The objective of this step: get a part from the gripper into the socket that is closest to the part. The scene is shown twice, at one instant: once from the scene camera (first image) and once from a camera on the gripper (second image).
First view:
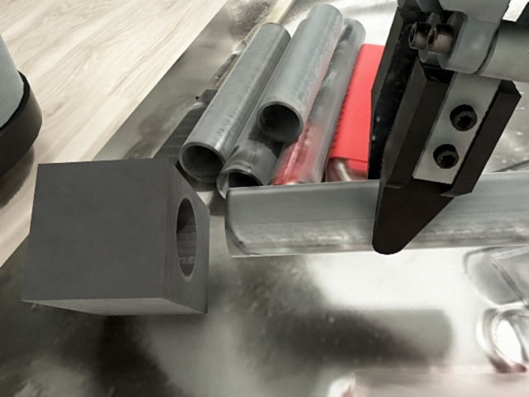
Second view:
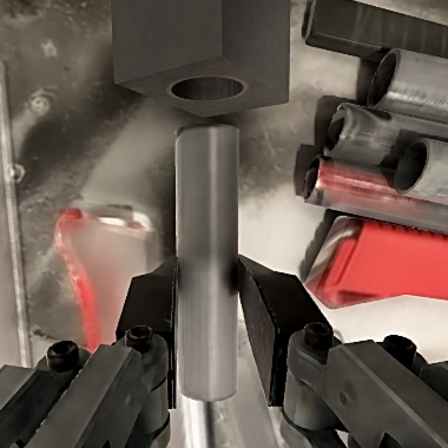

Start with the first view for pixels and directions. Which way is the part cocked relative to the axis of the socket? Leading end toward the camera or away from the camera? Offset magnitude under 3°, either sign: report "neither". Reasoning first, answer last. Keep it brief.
If it were straight, the part would be seen about 80° from end-on
It's seen about 79° from end-on
Its rear end leans 80 - 79 = 1° toward the camera, so its leading end points away from the camera
Answer: neither

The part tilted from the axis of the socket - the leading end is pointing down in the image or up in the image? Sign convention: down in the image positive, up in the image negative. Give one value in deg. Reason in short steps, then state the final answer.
Leading end at [231, 222]
50 mm back along its center line: [393, 214]
If it were straight, that would be at [392, 216]
The difference has a component of 2.1 px up in the image
At about 3.28 px/mm, that's 2.1 / 3.28 = 0.6 mm
Its rear end leans asin(0.6 / 50) = 1° that way, so its leading end points down in the image
Answer: 1

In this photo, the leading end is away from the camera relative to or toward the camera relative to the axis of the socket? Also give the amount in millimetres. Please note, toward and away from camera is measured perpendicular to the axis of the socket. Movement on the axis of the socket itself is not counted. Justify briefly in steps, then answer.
The first view: leading end at [231, 222], socket at [187, 236]
The second view: leading end at [206, 131], socket at [207, 89]
Let g be the gap along the axis, d the offset away from the first view's camera, and s the offset downward in the first view
s ≈ -4.2 mm
In the first view it looks 14.0 mm out along the axis: 0.97 g + 0.25 d = 14.0
In the second view it looks -0.3 mm across the axis (right is positive): 0.69 d - 0.72 s = -0.3
Solving: g = 15.7 mm, d = -4.8 mm
Answer: 4.8 mm toward

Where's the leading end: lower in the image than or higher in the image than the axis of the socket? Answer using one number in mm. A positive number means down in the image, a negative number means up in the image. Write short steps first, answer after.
Leading end at [231, 222], socket at [187, 236]
Gap along the axis ≈ 15.7 mm
Pushed straight in, it lands at [183, 224]
Its miss has a component of 12.9 px up in the image
Scale that way ≈ 3.1 px/mm
Offset = 12.9 / 3.1 = 4.2 mm
Answer: -4.2
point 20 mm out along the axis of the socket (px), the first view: [247, 234]
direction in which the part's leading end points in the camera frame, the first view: [-0.99, 0.05, 0.13]
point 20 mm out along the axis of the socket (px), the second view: [207, 147]
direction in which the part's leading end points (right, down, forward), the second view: [-0.01, -1.00, -0.09]
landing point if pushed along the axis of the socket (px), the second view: [206, 84]

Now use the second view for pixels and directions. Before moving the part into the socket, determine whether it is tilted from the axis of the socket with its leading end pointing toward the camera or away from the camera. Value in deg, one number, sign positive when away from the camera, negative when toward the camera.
1

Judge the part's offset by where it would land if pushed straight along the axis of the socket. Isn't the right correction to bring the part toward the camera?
No

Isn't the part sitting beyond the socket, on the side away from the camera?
No
